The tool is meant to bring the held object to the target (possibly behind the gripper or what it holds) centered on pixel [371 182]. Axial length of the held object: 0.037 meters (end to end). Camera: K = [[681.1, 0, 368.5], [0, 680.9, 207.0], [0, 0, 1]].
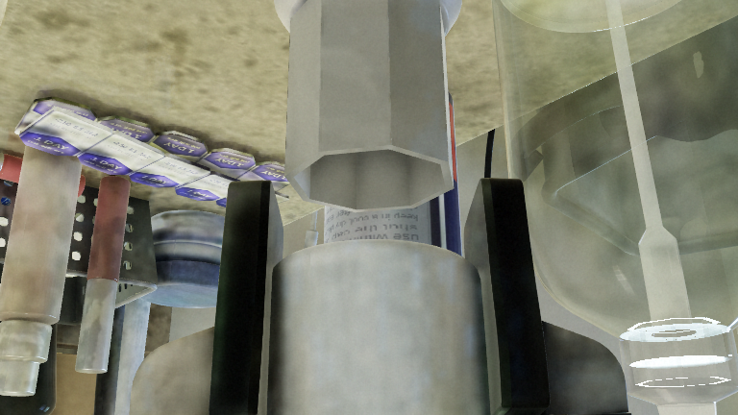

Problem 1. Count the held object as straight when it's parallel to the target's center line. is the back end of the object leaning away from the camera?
no

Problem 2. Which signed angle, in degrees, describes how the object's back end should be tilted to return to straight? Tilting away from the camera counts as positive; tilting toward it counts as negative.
+3.6°

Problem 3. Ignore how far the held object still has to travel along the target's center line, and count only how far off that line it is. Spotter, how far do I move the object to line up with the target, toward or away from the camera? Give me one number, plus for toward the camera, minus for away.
+2.2 mm

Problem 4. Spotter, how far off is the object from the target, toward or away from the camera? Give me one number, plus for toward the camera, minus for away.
-2.2 mm
